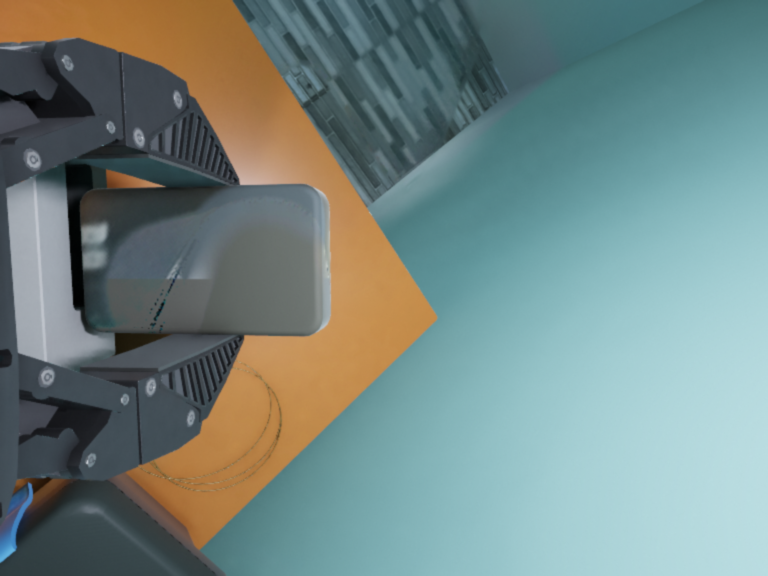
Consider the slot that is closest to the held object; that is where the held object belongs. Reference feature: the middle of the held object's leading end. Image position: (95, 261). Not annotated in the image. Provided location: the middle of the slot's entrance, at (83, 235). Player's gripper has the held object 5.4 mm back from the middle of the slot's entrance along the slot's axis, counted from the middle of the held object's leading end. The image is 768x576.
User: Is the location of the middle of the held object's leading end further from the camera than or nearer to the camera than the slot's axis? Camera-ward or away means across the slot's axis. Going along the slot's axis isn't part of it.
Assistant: Nearer
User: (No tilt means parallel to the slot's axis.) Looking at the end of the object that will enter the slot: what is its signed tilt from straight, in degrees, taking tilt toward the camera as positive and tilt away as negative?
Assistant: -16°
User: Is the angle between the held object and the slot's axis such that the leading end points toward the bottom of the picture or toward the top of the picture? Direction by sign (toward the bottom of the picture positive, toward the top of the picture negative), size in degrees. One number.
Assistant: 0
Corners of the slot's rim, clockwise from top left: (64, 154), (91, 165), (99, 306), (73, 311)
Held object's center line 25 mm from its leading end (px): (147, 261)
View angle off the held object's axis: 50°
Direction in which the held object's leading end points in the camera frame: [-0.99, -0.01, 0.13]
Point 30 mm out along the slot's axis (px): (154, 235)
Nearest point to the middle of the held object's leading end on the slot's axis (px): (96, 235)
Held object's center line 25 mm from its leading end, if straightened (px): (155, 260)
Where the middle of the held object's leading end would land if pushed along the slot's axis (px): (82, 261)
